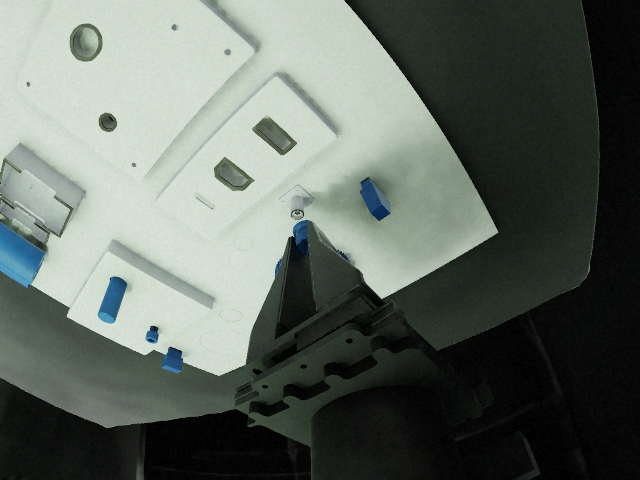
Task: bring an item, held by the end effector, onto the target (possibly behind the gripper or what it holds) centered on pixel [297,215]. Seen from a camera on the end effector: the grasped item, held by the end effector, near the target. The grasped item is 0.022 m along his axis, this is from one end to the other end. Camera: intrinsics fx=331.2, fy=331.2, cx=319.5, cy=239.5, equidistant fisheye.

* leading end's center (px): (304, 229)
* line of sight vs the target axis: 40.0°
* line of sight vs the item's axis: 40.6°
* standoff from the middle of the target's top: 11.2 mm
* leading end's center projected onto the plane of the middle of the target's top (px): (303, 217)

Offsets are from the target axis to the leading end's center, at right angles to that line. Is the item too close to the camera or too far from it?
Too far

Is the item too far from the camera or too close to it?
Too far from the camera, by 1.9 mm.

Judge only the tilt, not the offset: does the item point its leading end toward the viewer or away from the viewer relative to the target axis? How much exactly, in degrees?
away, 2.5°

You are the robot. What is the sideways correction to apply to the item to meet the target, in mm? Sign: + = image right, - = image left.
-4.0 mm
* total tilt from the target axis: 7.7°
